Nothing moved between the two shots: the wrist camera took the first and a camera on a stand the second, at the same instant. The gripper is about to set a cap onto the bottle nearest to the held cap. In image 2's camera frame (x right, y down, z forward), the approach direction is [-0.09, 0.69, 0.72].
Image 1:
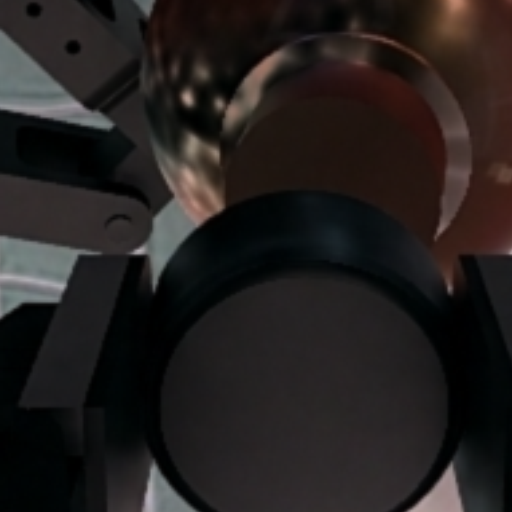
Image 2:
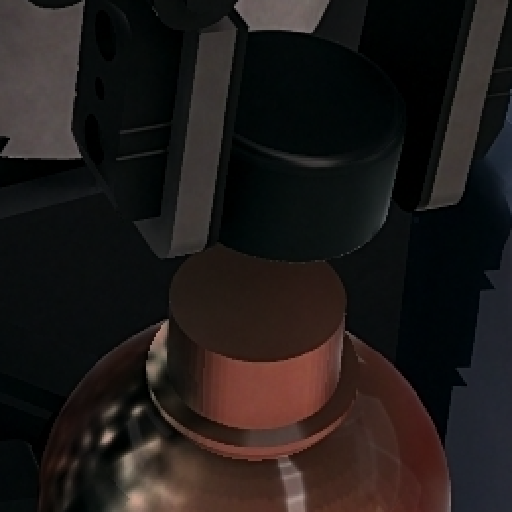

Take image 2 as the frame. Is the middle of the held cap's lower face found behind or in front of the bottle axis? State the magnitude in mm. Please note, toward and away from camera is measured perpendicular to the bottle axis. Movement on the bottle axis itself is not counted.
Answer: in front, 3.8 mm
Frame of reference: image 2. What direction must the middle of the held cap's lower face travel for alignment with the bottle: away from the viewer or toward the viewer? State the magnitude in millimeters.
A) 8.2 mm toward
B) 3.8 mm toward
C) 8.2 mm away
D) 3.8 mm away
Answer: D
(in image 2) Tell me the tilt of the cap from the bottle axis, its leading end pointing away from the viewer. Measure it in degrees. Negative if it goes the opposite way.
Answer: -5.0
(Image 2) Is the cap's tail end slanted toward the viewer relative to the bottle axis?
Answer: no
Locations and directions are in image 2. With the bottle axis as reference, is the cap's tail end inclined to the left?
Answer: no
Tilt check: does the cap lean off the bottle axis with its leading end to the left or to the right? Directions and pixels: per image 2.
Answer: left
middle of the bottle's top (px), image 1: (331, 201)
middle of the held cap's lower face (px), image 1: (301, 331)
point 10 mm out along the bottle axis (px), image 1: (321, 235)
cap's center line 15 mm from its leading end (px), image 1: (303, 402)
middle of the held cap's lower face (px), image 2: (275, 189)
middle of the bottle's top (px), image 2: (257, 297)
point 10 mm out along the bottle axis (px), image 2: (261, 247)
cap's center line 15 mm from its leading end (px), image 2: (294, 101)
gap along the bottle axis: 25.0 mm
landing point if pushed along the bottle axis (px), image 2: (267, 317)
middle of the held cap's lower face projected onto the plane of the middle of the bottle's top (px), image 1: (328, 233)
